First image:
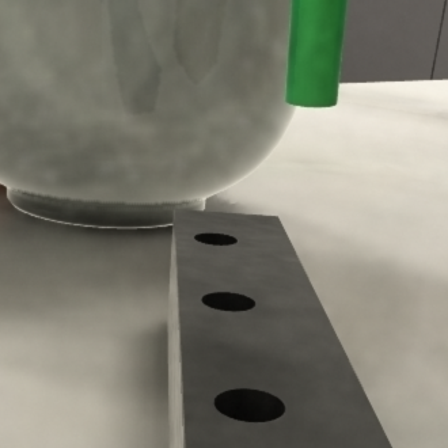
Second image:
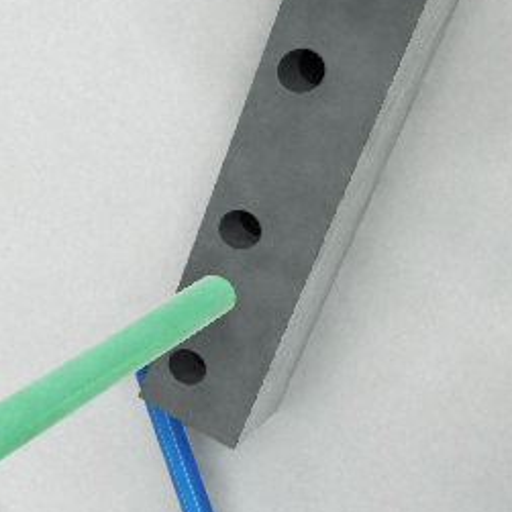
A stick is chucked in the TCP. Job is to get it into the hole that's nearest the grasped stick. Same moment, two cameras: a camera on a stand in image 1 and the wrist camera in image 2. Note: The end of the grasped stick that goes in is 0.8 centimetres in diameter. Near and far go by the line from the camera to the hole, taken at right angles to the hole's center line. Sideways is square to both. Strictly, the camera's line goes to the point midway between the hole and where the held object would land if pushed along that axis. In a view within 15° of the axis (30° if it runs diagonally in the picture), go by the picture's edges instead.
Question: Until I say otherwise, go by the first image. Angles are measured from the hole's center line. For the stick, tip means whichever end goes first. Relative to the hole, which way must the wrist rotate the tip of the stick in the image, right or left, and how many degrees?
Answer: Left, 3 degrees

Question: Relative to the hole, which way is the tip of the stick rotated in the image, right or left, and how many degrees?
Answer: Right, 3 degrees

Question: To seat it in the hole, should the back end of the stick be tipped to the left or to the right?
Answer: right

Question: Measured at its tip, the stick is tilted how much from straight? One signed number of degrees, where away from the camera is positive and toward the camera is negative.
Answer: +5°

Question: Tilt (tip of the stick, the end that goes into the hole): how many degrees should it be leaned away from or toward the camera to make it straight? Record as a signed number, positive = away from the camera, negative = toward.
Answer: -5°

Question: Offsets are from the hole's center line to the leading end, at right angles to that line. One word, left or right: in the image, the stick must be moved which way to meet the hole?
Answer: left

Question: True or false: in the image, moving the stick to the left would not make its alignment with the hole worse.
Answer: True

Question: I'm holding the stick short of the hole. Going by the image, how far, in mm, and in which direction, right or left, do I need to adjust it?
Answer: 9.9 mm, left
